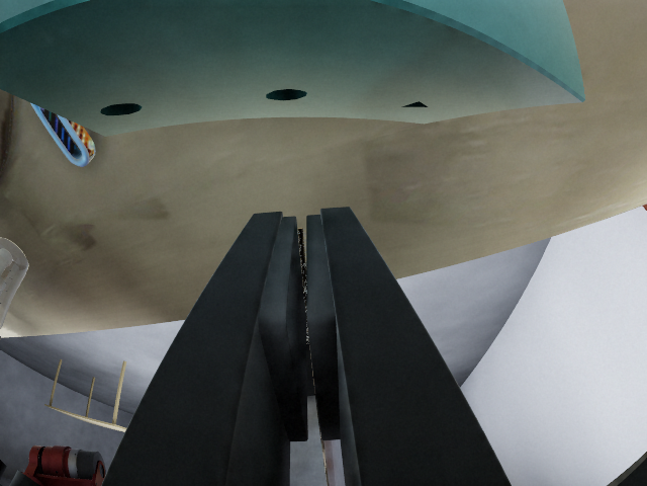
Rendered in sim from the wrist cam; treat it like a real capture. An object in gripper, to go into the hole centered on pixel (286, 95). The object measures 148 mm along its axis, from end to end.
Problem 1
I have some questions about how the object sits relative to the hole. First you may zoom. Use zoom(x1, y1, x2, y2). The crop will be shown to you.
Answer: zoom(160, 60, 430, 330)
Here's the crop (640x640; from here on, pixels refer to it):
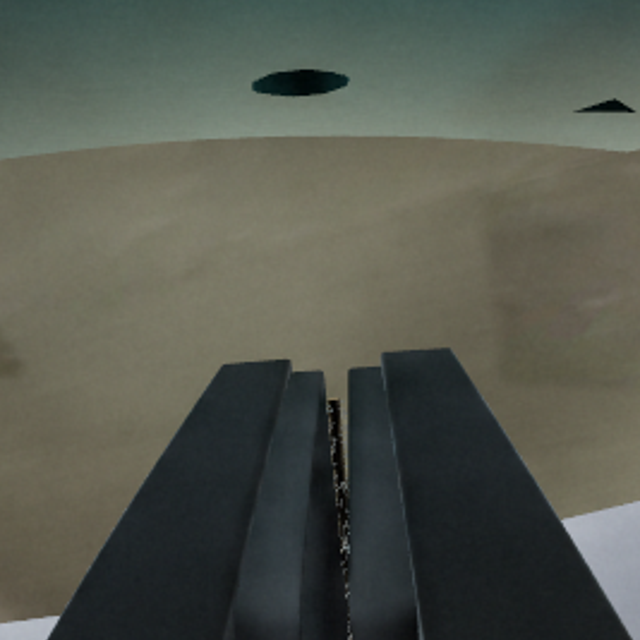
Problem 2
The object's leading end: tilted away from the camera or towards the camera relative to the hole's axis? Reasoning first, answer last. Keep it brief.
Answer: If it were straight, the object would be seen about 100° from end-on
It's seen about 106° from end-on
Its rear end leans 106 - 100 = 6° away from the camera, so its leading end points towards the camera
=> towards
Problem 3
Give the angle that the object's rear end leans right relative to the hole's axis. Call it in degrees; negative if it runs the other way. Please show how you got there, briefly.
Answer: Leading end at (333, 398)
10 mm back along its center line: (342, 496)
If it were straight, that would be at (342, 500)
The difference has a component of 0.8 px right
At about 10.25 px/mm, that's 0.8 / 10.25 = 0.1 mm
Its rear end leans asin(0.1 / 10) = 1° that way, so its leading end points left
=> 1
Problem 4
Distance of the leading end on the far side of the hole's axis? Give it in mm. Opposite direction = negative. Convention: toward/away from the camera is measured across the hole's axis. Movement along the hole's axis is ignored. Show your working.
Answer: Leading end at (333, 398), hole at (300, 83)
Gap along the axis ≈ 26.3 mm
Pushed straight in, it lands at (314, 117)
Its miss has a component of 34.4 px away from the camera
Scale that way ≈ 2.92 px/mm
Offset = 34.4 / 2.92 = 11.8 mm
=> 11.8
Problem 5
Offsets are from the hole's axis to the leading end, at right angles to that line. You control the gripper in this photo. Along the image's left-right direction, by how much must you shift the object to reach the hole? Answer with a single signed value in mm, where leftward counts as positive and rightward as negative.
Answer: +1.0 mm
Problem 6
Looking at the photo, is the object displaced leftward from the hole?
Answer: No
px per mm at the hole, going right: 13.4
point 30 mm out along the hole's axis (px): (327, 473)
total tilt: 5°
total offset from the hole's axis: 11.8 mm
